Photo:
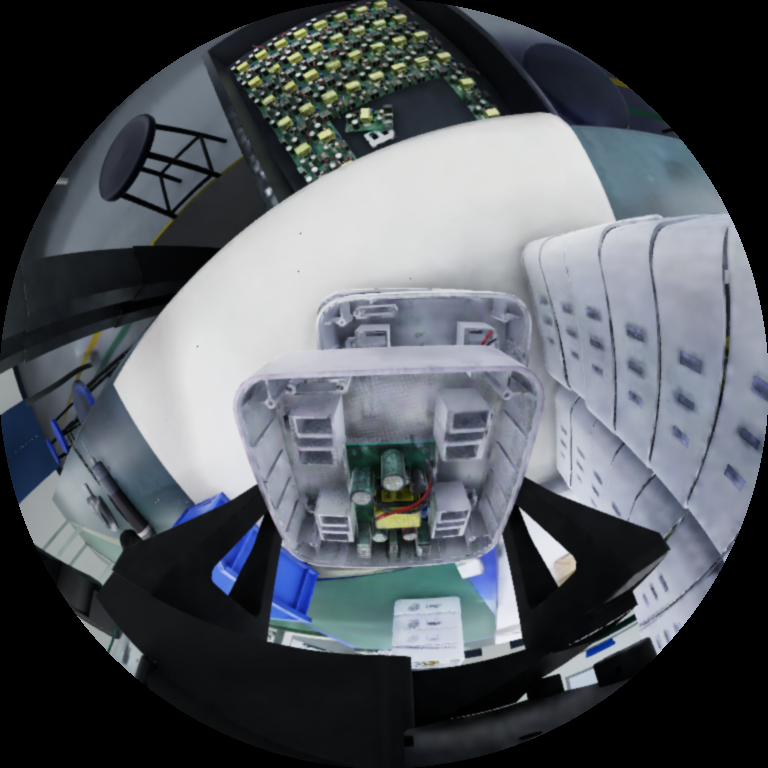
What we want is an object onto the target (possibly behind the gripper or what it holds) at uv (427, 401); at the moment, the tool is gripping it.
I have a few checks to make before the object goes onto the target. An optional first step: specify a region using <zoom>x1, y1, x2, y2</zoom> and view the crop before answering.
<zoom>210, 140, 680, 610</zoom>
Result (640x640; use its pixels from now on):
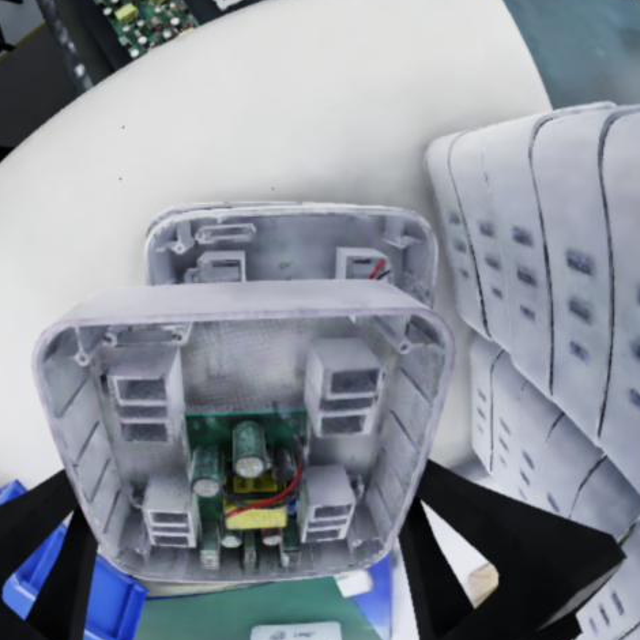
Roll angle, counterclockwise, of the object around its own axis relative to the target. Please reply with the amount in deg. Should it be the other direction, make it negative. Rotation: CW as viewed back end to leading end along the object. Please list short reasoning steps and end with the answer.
Across its leading end, its midline runs from [98, 434] to [391, 424]
Matched to the target, that would run from [99, 437] to [392, 421]
So it's rolled about 1° clockwise
Answer: -1
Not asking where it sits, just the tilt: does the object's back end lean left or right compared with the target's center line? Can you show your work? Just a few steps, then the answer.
Leading end at [245, 435]
20 mm back along its center line: [248, 482]
If it were straight, that would be at [241, 482]
The difference has a component of 6.6 px right
At about 3.91 px/mm, that's 6.6 / 3.91 = 1.7 mm
Its back end leans asin(1.7 / 20) = 5° that way, so its leading end points left
Answer: right
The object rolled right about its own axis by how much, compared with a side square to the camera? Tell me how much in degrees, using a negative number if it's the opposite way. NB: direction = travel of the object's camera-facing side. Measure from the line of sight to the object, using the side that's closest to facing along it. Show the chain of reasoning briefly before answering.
Across its leading end, its midline runs from [98, 434] to [391, 424]
Square to the camera, that would run from [99, 436] to [392, 422]
So it's rolled about 1° right
Answer: 1
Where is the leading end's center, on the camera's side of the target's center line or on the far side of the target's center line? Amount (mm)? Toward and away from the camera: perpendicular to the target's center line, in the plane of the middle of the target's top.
far side, 16.2 mm
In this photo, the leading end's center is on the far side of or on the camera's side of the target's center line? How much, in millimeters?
far side, 16.2 mm
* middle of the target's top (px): [295, 355]
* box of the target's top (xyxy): [136, 210, 442, 462]
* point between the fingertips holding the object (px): [247, 468]
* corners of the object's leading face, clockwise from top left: [65, 291], [415, 278], [366, 517], [129, 526]
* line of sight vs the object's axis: 38°
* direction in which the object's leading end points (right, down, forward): [-0.01, -0.37, 0.93]
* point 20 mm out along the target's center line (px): [300, 386]
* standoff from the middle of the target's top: 20.7 mm
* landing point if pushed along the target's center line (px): [249, 398]
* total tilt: 5°
